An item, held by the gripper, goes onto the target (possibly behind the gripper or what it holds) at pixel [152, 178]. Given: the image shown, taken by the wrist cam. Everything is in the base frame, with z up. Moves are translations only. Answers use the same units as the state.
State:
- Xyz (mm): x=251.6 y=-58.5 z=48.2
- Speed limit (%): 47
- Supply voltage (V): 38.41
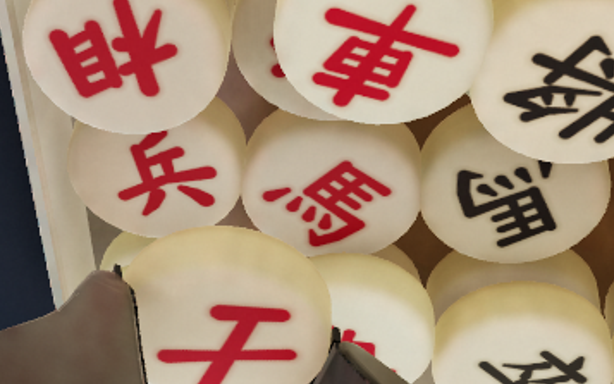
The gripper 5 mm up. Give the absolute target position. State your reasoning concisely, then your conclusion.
Now at x=251.6 y=-58.5 z=48.2
Move by x=0.0 y=0.0 z=5.0
x: 251.6 + 0.0 = 251.6
y: -58.5 + 0.0 = -58.5
z: 48.2 + 5.0 = 53.2
So: x=251.6 y=-58.5 z=53.2
